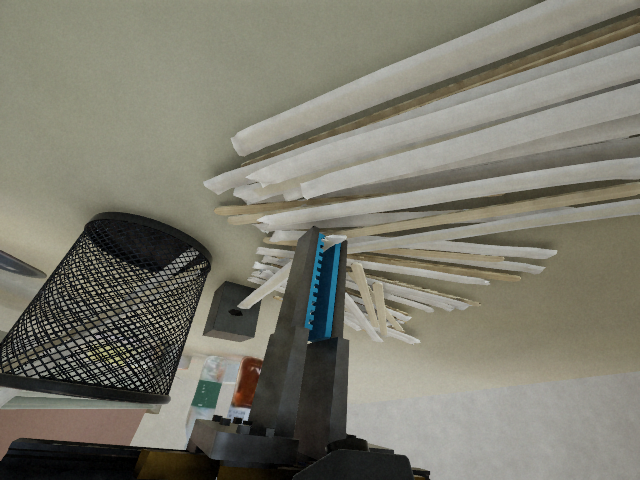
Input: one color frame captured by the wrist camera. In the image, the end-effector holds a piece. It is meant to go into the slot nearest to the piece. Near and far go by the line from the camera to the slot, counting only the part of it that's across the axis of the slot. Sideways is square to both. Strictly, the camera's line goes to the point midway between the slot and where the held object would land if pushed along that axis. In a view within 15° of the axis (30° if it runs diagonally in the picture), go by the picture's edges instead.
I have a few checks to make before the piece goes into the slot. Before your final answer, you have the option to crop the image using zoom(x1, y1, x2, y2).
zoom(180, 250, 280, 350)
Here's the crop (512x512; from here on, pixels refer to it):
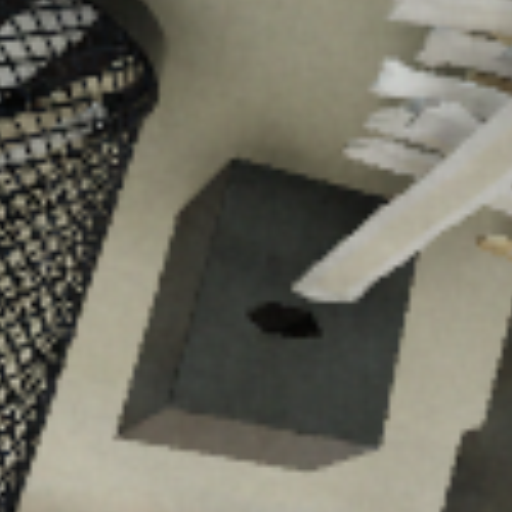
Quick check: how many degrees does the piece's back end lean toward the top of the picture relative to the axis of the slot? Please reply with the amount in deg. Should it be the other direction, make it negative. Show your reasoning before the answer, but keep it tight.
Leading end at [320, 293]
50 mm back along its center line: [425, 213]
If it were straight, that would be at [432, 225]
The difference has a component of 12.8 px toward the top of the picture
At about 6.91 px/mm, that's 12.8 / 6.91 = 1.9 mm
Its back end leans asin(1.9 / 50) = 2° that way, so its leading end points toward the bottom of the picture
=> 2
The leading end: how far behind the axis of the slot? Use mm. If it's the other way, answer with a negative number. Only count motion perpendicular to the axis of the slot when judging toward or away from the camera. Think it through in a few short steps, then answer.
Leading end at [320, 293], slot at [285, 321]
Gap along the axis ≈ 1.2 mm
Pushed straight in, it lands at [318, 295]
Its miss has a component of 41.5 px away from the viewer
Scale that way ≈ 5.89 px/mm
Offset = 41.5 / 5.89 = 7.0 mm
=> 7.0
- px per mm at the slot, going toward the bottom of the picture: 5.9
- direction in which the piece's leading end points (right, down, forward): [-0.51, 0.41, 0.75]
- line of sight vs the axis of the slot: 19°
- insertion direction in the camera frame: [-0.53, 0.38, 0.76]
